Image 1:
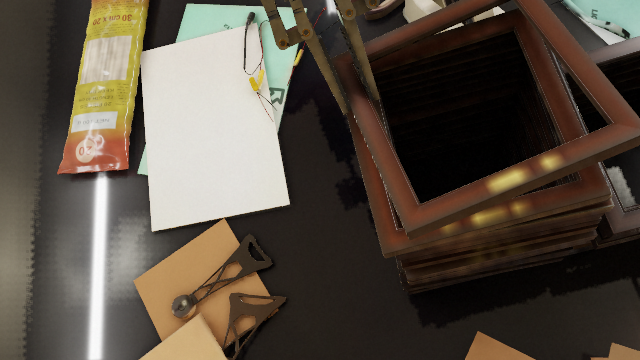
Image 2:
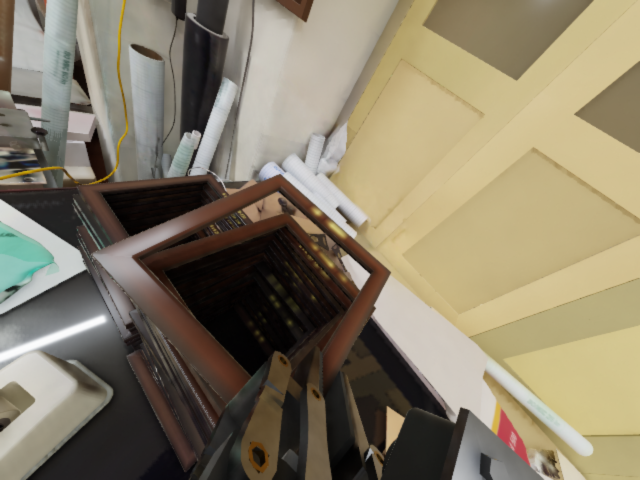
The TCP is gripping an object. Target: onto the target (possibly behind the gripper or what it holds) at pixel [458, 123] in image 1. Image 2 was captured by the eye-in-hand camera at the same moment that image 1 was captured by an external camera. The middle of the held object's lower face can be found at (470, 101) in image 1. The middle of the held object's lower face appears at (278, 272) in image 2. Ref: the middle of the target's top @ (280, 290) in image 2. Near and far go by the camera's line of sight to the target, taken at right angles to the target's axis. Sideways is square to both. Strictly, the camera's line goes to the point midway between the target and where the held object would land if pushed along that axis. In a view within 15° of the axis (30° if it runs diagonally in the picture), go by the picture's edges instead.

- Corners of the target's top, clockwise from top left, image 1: (333, 65), (527, 4), (612, 194), (382, 254)
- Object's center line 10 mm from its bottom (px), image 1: (469, 93)
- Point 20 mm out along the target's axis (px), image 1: (458, 112)
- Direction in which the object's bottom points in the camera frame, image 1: [0.28, 0.47, 0.84]
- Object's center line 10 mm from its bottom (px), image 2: (281, 267)
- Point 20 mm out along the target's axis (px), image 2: (287, 280)
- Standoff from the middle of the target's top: 23.2 mm
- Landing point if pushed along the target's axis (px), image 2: (270, 284)
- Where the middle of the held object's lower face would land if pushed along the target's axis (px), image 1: (469, 114)

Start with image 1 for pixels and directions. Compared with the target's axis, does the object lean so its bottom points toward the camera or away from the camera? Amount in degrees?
Toward, 8°

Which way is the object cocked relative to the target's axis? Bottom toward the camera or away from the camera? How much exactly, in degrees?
Toward, 8°

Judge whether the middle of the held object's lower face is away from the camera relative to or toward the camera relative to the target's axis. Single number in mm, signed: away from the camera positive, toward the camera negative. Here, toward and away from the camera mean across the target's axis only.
+7.8

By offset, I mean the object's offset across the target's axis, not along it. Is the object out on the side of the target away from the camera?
Yes

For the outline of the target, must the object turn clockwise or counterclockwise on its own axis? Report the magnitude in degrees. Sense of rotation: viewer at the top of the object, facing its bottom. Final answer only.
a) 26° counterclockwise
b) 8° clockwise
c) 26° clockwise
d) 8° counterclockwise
b

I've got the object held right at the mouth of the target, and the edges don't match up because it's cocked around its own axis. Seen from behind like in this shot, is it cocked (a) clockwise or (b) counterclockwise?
b

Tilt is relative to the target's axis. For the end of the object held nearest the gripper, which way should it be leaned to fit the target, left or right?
right

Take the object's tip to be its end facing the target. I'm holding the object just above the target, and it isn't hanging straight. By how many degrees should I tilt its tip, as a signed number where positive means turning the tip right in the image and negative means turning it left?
-4°
